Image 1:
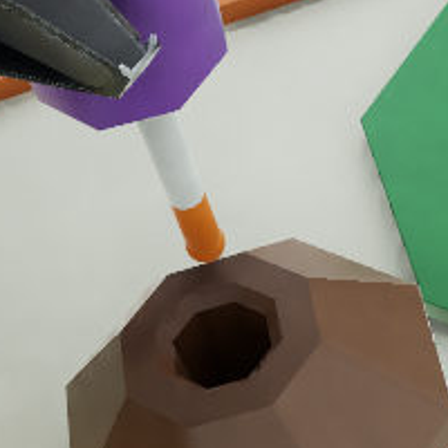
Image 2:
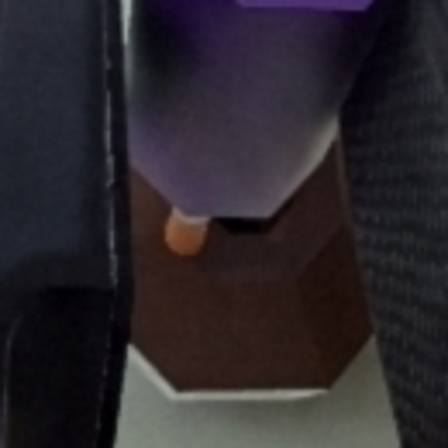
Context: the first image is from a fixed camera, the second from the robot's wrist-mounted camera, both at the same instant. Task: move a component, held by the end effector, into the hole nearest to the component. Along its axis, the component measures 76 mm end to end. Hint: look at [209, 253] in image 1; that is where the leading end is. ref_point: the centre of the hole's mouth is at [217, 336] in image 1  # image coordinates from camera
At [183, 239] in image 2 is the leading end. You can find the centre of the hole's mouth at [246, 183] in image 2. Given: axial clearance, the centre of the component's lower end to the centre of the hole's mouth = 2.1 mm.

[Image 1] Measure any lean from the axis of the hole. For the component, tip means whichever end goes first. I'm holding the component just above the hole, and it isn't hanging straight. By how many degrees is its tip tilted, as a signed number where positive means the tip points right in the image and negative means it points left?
-2°
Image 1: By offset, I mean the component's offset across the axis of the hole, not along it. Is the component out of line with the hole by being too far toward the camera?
No
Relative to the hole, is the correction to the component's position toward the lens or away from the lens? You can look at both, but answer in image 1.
Toward the lens
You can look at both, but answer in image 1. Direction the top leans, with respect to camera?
Toward the camera.
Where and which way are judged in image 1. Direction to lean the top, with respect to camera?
Away from the camera.
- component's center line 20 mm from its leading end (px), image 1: [168, 149]
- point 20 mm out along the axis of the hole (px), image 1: [158, 219]
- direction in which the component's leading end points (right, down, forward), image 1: [0.27, 0.52, 0.81]
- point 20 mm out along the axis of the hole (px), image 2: [264, 147]
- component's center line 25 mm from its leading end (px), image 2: [206, 162]
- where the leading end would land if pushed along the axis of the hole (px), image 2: [182, 241]
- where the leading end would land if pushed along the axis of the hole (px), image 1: [214, 264]
